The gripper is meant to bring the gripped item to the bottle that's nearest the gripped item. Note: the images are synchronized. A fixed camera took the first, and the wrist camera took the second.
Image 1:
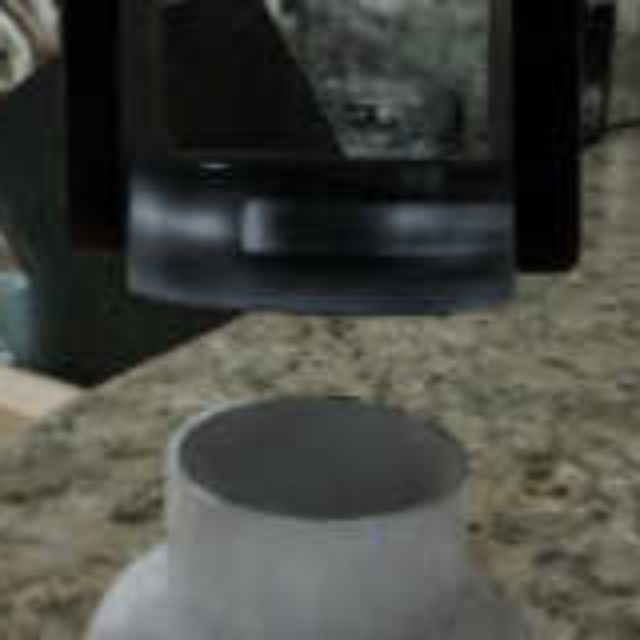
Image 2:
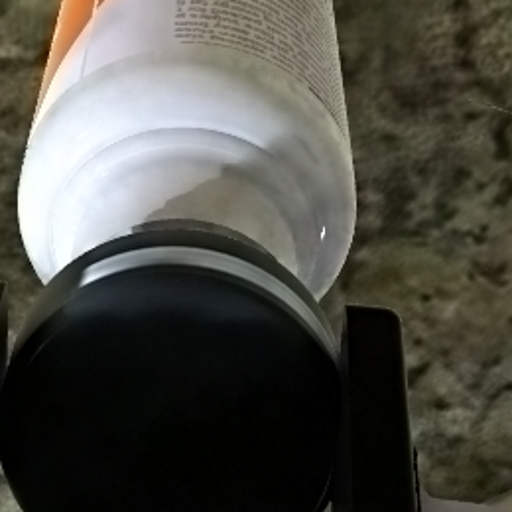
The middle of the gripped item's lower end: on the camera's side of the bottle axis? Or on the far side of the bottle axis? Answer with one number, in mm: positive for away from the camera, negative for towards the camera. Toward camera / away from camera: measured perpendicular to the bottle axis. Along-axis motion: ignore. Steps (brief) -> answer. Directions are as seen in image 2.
Image 2: leading end at (176, 379), bottle at (180, 316)
Image 1: leading end at (320, 292), bottle at (316, 452)
Let g be the gap along the axis, d the offset away from image 2's camera, and s the offset to the right in image 2
s ≈ -0.2 mm
In image 2 it looks 7.5 mm out along the axis: 0.63 g + 0.78 d = 7.5
In image 1 it looks 16.4 mm out along the axis: 0.91 g - 0.42 d - 0.02 s = 16.4
Solving: g = 16.4 mm, d = -3.6 mm
Answer: -3.6

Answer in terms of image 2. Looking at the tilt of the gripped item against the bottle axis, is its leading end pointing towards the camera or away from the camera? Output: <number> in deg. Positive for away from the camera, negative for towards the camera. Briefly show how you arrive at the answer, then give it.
If it were straight, the gripped item would be seen about 41° from end-on
It's seen about 29° from end-on
Its rear end leans 41 - 29 = 12° towards the camera, so its leading end points away from the camera
Answer: 12
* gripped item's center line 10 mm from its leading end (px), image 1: (322, 197)
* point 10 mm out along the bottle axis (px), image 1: (318, 362)
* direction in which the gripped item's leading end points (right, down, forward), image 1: [-0.02, 1.00, 0.01]
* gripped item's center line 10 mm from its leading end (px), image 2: (172, 423)
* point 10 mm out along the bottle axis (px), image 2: (178, 367)
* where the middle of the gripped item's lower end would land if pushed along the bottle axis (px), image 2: (181, 294)
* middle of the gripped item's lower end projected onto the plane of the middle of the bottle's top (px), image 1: (317, 437)
